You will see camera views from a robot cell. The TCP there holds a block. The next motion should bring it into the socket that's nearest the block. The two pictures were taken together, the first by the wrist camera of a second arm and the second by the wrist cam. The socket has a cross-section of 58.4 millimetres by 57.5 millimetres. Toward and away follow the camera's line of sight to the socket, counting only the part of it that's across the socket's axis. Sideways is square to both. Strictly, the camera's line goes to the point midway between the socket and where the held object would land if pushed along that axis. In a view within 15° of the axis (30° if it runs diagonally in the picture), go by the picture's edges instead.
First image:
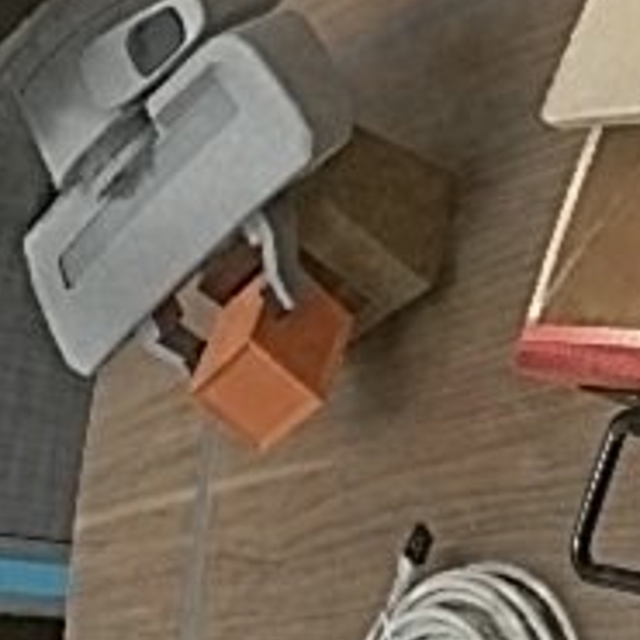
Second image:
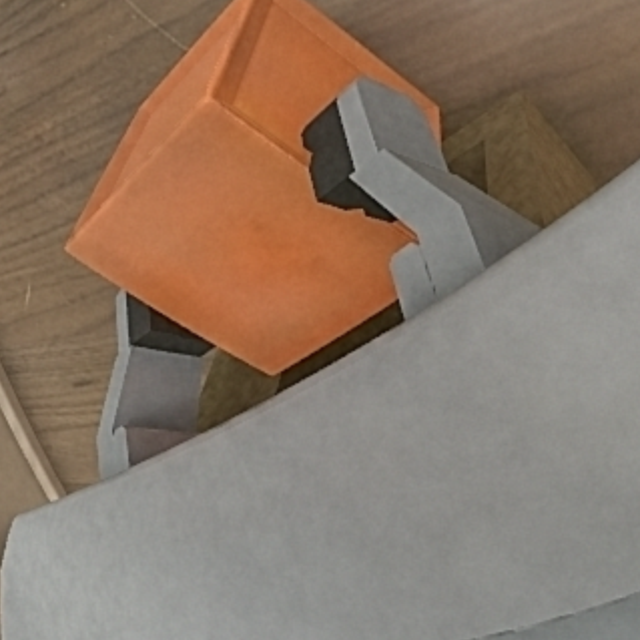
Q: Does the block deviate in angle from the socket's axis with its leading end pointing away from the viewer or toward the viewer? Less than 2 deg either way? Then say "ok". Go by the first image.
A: Away
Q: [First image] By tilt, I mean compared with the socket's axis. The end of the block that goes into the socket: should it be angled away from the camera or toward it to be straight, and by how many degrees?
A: Toward the camera, 9°
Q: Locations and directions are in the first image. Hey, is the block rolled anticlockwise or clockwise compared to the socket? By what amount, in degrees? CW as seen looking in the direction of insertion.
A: 1 deg clockwise
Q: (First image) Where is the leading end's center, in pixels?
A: [287, 313]
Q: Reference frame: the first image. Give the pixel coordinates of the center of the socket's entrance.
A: [298, 296]
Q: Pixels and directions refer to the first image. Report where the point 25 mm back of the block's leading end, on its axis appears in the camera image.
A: [271, 352]
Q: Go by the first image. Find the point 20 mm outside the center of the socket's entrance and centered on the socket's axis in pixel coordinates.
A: [285, 330]
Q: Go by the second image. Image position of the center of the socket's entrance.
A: [386, 266]
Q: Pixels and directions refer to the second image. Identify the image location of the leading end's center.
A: [360, 241]
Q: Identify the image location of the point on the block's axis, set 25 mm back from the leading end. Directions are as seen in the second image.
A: [273, 181]
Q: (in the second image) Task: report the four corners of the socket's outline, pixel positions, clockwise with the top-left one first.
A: [316, 242], [484, 139], [492, 298], [274, 399]
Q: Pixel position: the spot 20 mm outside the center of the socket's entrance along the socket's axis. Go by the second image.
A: [329, 212]
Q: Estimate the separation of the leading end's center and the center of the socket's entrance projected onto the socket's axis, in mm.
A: 10.6
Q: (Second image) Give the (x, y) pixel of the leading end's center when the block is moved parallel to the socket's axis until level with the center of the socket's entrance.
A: [390, 269]
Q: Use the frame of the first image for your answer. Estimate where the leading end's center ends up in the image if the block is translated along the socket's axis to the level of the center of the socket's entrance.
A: [293, 295]
